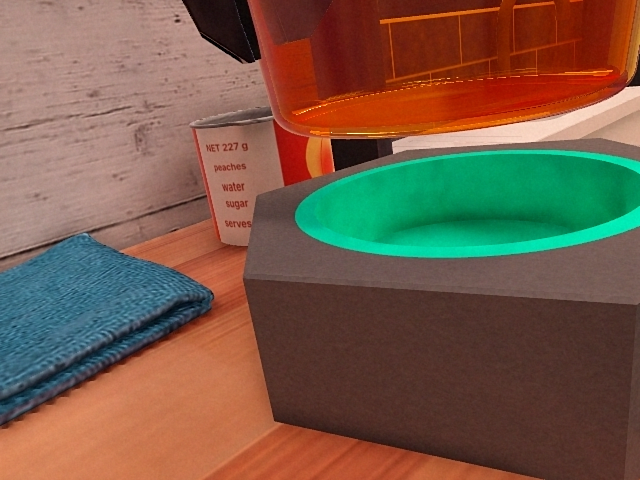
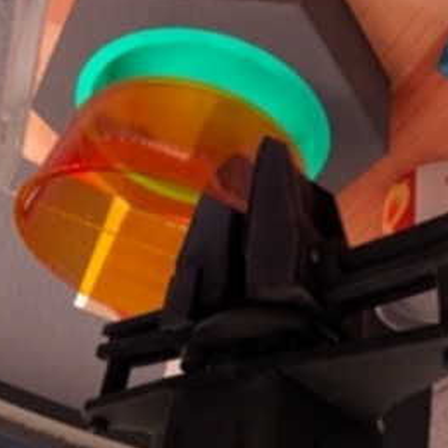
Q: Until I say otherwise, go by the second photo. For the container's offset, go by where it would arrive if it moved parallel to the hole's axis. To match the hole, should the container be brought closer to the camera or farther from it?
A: Farther
